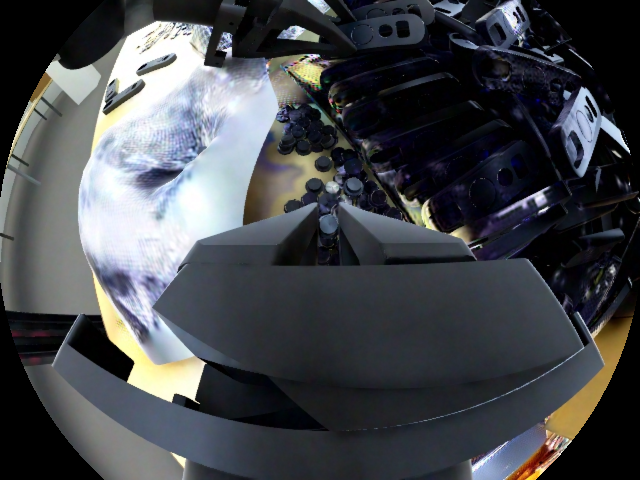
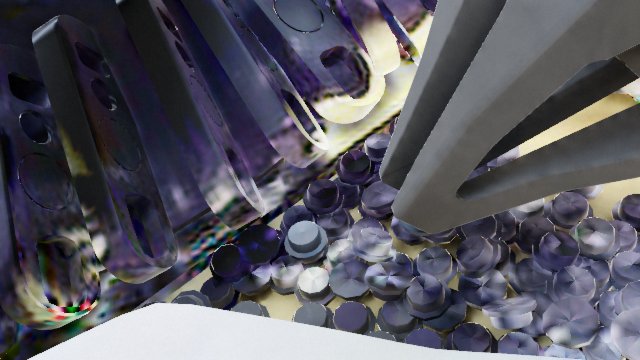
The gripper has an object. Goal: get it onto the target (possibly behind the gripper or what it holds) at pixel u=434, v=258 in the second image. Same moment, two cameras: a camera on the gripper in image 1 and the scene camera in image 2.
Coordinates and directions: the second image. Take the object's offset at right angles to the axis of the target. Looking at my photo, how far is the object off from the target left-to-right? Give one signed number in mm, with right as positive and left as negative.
-1.6 mm
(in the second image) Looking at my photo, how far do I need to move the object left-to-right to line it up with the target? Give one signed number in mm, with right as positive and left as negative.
+1.6 mm
